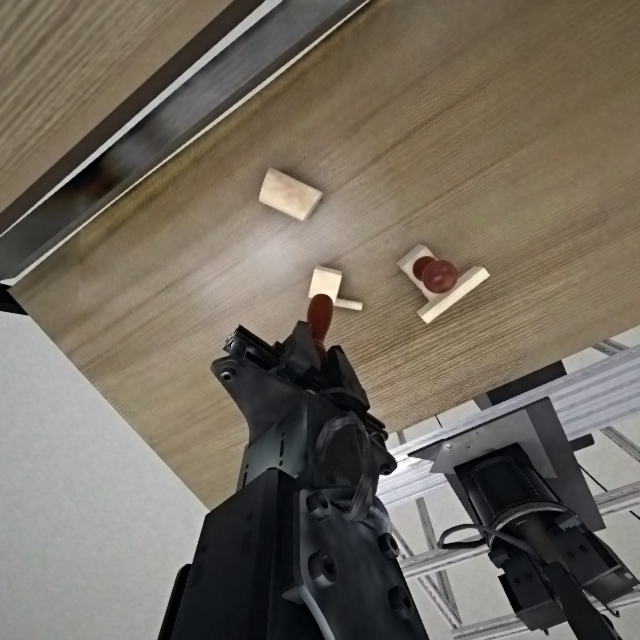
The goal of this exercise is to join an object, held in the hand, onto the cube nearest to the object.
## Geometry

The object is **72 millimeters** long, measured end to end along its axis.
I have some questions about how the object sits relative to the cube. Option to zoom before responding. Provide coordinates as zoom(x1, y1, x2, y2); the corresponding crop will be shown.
zoom(260, 230, 400, 370)
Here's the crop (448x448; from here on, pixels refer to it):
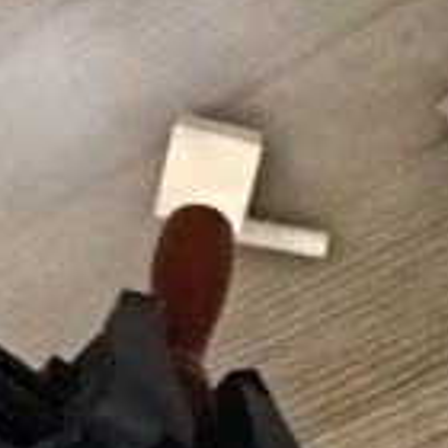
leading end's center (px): (198, 233)
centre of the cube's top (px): (207, 181)
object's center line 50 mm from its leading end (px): (175, 362)
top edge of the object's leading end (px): (197, 201)
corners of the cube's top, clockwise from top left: (173, 125), (263, 146), (240, 236), (153, 215)
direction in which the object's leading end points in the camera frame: [0.10, -0.56, 0.82]
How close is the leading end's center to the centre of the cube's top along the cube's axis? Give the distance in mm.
Hard to tell from nearly end-on: about 68 to 99 mm. A look from the side would settle it.
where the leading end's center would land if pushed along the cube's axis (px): (210, 168)
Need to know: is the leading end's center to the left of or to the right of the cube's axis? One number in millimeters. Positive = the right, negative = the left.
1.0
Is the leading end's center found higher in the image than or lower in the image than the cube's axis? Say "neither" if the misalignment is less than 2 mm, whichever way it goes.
higher
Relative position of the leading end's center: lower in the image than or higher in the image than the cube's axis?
higher
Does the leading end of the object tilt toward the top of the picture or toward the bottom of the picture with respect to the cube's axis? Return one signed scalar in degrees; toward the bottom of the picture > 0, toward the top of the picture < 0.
-15.2
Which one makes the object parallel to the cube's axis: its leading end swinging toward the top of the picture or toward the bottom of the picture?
down
